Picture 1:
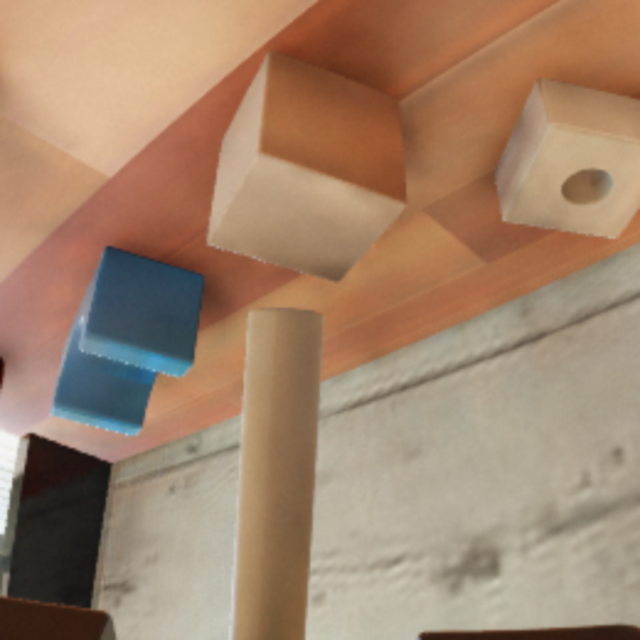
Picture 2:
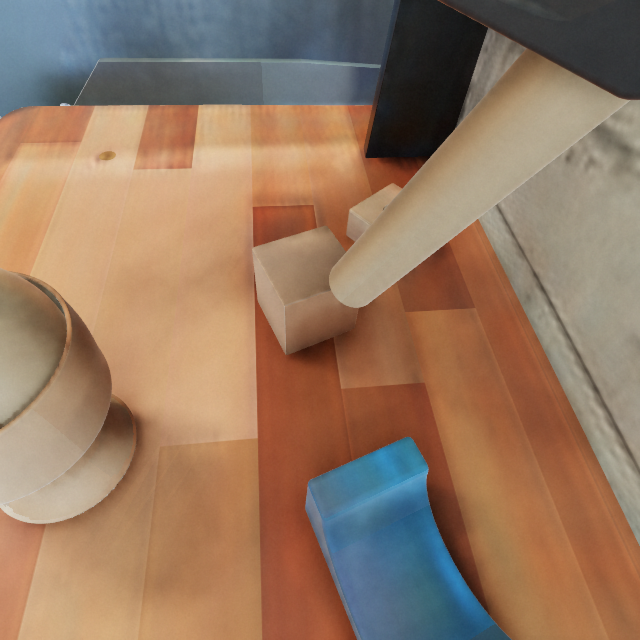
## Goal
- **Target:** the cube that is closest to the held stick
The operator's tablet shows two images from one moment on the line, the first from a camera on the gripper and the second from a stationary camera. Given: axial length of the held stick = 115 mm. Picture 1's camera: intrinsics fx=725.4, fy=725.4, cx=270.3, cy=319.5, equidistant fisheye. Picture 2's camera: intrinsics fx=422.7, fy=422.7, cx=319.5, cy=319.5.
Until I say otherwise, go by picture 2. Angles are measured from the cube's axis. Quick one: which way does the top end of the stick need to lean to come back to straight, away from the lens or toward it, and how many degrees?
Away from the lens, 14°
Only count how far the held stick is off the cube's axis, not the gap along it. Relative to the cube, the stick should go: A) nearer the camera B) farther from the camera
B
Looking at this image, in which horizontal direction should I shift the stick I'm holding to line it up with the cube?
To the left.
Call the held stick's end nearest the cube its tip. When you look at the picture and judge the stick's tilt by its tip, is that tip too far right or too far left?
The tip is too far left.
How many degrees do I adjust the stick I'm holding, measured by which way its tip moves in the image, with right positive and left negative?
20°
